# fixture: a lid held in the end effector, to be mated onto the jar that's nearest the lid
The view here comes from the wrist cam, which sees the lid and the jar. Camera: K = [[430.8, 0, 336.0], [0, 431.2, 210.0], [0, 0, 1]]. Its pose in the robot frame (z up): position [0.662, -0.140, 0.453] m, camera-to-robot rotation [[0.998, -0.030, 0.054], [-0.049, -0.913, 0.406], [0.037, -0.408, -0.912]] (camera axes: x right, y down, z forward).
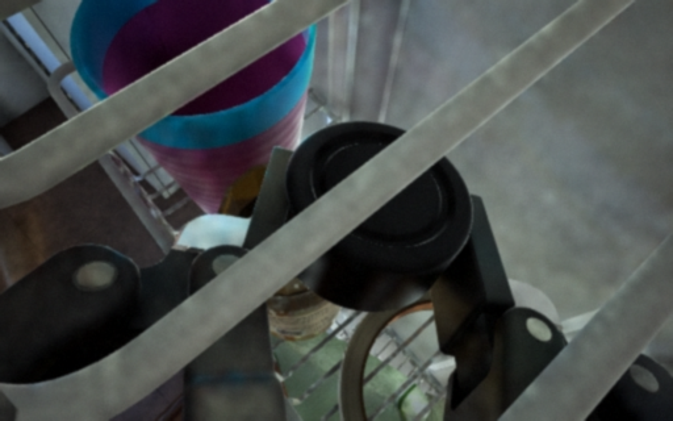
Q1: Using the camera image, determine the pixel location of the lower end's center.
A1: [361, 233]

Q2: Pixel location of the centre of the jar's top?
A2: [282, 216]

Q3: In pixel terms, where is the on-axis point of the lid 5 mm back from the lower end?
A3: [366, 222]

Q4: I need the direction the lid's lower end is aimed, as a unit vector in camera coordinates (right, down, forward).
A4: [-0.21, 0.59, 0.78]

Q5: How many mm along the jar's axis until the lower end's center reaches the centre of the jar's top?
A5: 10 mm

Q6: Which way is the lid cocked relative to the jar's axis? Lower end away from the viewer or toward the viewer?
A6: Toward

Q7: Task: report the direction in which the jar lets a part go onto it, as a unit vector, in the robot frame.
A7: [0.00, 0.00, -1.00]

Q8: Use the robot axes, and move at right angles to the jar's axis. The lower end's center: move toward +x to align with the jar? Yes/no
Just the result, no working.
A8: No

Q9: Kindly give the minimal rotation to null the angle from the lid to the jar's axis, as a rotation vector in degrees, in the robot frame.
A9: [13, -11, 0]

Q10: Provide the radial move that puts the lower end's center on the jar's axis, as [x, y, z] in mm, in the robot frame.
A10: [-21.3, 9.9, 0.0]

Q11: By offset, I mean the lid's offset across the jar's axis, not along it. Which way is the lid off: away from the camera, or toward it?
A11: toward

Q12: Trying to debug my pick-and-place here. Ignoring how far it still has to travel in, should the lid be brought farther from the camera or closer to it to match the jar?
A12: Farther

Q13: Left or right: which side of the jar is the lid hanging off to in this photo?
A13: right

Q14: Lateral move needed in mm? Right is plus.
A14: -22 mm
